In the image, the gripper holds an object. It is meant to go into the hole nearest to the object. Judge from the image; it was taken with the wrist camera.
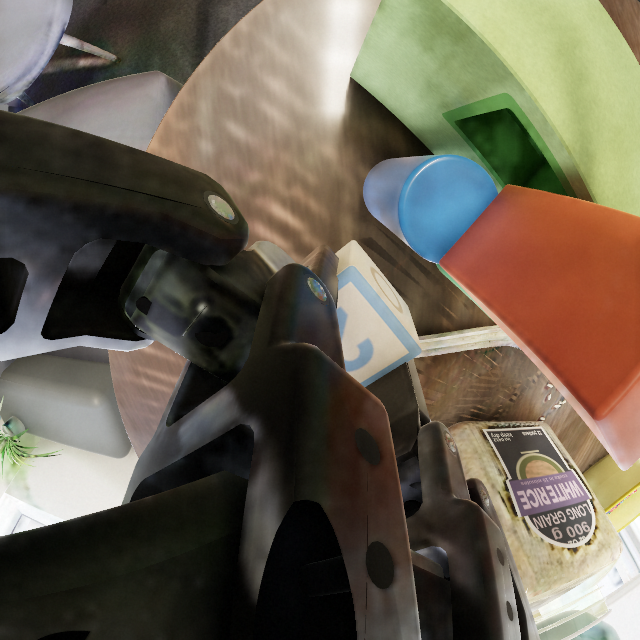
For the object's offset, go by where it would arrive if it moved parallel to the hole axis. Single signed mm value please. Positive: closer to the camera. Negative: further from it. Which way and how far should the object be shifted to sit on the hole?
5.7

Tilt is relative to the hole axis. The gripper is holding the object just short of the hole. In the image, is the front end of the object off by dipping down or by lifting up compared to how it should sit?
down

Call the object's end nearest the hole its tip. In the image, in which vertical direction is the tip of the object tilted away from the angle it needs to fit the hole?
Down

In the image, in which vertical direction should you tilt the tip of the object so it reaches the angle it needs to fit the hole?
Up
